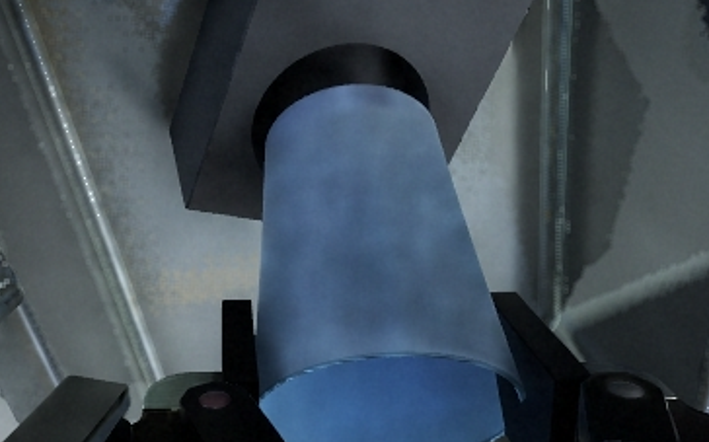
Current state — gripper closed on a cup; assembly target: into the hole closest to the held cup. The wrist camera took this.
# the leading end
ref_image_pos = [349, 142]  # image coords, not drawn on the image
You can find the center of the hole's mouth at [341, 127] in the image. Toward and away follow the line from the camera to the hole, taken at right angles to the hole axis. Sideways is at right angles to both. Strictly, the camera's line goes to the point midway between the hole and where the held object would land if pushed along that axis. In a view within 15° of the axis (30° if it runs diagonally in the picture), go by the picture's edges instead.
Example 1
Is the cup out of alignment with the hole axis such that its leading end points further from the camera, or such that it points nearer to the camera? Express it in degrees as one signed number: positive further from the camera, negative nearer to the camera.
-11
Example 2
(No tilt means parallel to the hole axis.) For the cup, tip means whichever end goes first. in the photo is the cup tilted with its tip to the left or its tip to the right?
right
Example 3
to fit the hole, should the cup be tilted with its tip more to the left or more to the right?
left
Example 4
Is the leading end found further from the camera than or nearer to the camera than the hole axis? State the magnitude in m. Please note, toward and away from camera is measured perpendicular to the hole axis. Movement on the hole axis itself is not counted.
0.000 m
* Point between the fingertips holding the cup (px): [363, 326]
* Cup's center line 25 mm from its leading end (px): [361, 230]
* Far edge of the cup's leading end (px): [379, 188]
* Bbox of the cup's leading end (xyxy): [264, 81, 435, 194]
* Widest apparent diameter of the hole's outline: 185 px
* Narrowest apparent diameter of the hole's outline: 150 px
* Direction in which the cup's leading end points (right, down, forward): [0.01, -0.78, 0.63]
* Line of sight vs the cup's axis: 49°
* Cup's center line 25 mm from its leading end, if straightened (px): [383, 204]
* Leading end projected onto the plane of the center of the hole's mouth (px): [341, 127]
